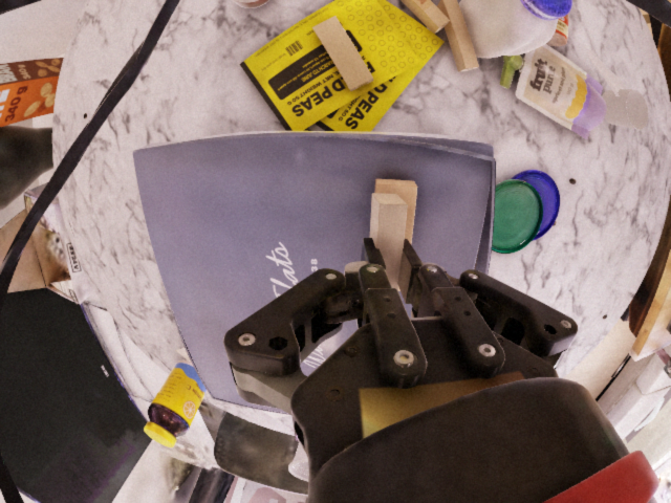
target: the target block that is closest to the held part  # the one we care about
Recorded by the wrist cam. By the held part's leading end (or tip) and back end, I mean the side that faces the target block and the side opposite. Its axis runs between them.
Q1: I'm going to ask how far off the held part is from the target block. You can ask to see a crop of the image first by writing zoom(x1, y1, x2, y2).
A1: zoom(300, 110, 510, 320)
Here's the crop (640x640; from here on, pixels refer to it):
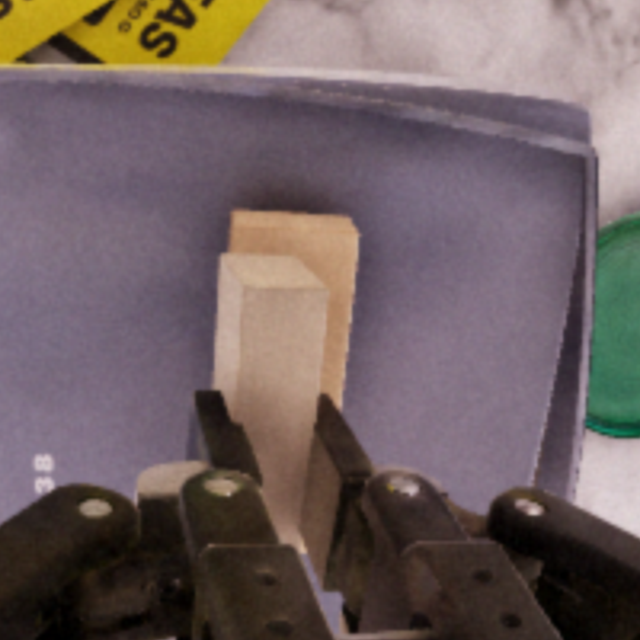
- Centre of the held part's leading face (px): (245, 436)
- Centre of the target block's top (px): (282, 403)
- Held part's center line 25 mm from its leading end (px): (268, 492)
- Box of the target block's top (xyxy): [210, 223, 361, 555]
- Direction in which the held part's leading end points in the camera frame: [-0.03, -0.39, 0.92]
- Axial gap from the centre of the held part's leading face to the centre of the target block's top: 9.0 mm
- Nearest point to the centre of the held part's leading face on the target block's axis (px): (285, 422)
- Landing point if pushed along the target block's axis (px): (244, 417)
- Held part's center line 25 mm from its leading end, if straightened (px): (248, 499)
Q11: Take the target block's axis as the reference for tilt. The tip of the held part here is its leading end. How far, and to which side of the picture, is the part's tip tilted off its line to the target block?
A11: 8° to the left
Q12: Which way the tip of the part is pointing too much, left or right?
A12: It points too much to the left.
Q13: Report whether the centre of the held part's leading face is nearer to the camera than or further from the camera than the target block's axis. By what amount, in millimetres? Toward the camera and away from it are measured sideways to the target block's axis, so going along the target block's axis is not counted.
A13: Further, 2.4 mm
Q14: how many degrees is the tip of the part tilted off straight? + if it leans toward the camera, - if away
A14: -2°
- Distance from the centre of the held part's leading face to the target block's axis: 8.7 mm
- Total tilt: 9°
